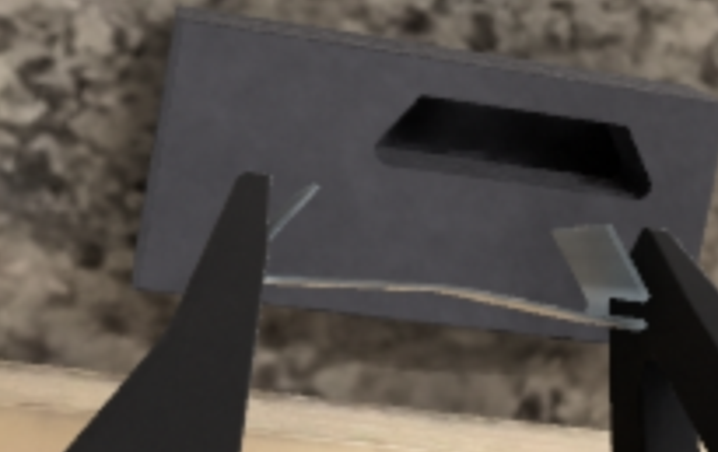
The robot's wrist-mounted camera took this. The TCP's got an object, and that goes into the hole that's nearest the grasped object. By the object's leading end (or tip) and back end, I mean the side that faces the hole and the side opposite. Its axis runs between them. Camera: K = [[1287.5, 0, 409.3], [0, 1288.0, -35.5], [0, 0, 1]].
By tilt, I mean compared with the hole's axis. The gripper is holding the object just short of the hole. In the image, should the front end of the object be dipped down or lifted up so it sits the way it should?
up

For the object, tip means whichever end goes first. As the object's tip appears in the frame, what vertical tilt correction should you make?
Tip tilted up

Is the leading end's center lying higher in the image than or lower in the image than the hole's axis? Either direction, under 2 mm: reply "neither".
lower

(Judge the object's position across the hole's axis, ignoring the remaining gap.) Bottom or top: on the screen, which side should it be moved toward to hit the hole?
top
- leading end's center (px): (422, 255)
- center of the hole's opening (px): (519, 146)
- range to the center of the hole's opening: 21.2 cm
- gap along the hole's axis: 40.0 mm
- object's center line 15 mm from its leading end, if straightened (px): (446, 295)
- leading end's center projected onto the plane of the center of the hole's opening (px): (375, 177)
